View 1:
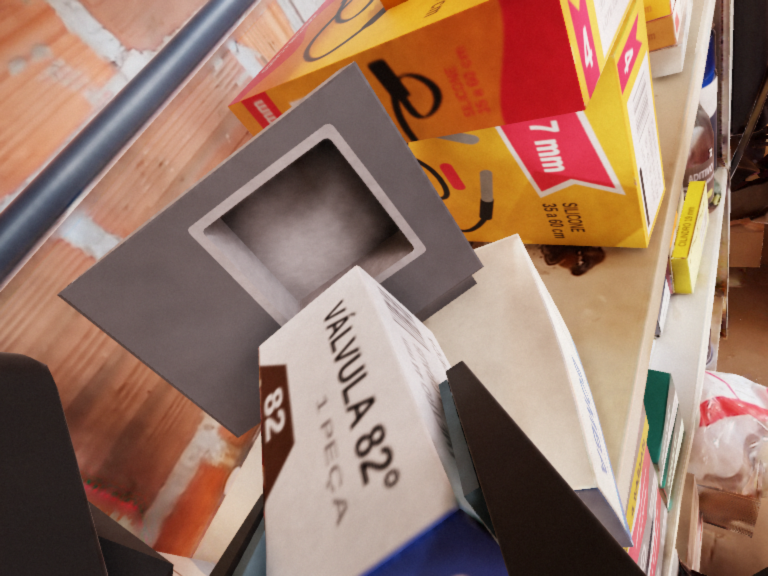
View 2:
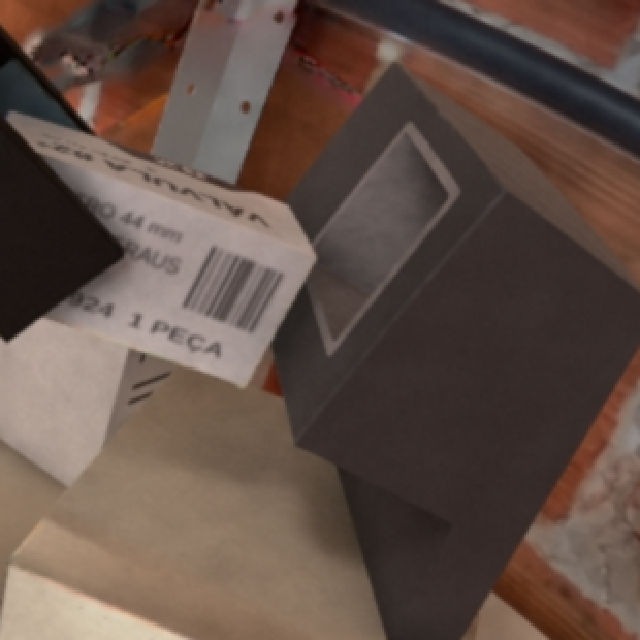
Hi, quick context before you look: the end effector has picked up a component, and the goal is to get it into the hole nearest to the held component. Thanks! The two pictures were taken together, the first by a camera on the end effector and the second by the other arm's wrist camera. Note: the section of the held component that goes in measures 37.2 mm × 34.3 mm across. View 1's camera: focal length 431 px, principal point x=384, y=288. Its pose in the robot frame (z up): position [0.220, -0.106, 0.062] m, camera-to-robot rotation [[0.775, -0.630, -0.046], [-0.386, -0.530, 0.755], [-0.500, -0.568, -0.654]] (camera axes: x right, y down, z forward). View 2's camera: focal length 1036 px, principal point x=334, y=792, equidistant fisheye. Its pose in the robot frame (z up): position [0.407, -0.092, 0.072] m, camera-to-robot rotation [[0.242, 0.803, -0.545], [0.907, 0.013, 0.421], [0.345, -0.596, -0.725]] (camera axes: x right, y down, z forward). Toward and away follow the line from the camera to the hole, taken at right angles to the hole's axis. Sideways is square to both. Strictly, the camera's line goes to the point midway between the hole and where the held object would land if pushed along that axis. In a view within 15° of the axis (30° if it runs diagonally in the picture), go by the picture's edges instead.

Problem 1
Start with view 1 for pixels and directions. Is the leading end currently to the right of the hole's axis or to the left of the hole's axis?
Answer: Right

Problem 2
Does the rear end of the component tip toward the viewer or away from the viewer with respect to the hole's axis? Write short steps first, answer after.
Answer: If it were straight, the component would be seen about 31° from end-on
It's seen about 36° from end-on
Its rear end leans 36 - 31 = 5° away from the viewer, so its leading end points toward the viewer
=> Away

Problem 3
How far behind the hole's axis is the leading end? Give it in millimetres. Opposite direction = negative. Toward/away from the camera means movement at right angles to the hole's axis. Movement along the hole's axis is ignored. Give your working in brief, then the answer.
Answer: View 1: leading end at x=349, y=339, hole at x=314, y=240
View 2: leading end at x=268, y=293, hole at x=371, y=230
Let g be the gap along the axis, d the offset away from view 1's camera, and s the offset to the right in view 1
s ≈ 5.1 mm
In view 1 it looks 28.6 mm out along the axis: 0.31 g + 0.95 d - 0.07 s = 28.6
In view 2 it looks 11.8 mm out along the axis: 0.92 g + 0.26 d - 0.28 s = 11.8
Solving: g = 6.3 mm, d = 28.4 mm
=> 28.4

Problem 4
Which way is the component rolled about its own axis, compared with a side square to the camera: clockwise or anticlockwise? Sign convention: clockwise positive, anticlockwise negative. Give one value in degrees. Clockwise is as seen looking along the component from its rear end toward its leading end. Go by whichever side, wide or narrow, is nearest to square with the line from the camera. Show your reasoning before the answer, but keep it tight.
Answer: Across its leading end, its midline runs from x=301, y=378 to x=399, y=298
Square to the camera, that would run from x=285, y=358 to x=410, y=320
So it's rolled about 28° anticlockwise
=> -28

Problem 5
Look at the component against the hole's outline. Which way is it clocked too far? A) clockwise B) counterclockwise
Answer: B

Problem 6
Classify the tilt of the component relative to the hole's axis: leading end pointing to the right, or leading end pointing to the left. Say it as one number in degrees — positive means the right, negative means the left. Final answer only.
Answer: -3

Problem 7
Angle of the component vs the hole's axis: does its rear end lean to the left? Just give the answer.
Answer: No

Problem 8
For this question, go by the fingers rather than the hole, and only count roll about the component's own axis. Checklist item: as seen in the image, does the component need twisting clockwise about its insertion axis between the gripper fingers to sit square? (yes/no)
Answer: Yes

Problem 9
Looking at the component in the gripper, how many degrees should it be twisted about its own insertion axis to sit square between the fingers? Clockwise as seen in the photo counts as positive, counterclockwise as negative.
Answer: 5°

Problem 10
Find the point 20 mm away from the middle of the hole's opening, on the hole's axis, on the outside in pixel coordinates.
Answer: x=316, y=267

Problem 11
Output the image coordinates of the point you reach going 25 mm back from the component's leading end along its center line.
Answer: x=366, y=399

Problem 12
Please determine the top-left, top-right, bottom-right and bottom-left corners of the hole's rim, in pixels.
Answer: x=201, y=231, x=331, y=131, x=414, y=249, x=299, y=332

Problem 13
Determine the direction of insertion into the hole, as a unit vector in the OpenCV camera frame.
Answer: [-0.18, -0.41, 0.90]

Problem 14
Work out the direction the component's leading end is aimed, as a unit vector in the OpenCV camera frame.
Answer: [-0.23, -0.47, 0.85]

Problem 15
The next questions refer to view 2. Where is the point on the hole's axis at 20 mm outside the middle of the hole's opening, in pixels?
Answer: x=293, y=185

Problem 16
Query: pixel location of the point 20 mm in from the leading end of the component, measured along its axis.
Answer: x=187, y=262

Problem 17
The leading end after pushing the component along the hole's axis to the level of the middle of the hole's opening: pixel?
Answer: x=291, y=306

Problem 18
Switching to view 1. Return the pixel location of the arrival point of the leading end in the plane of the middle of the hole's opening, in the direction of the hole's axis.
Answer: x=347, y=328
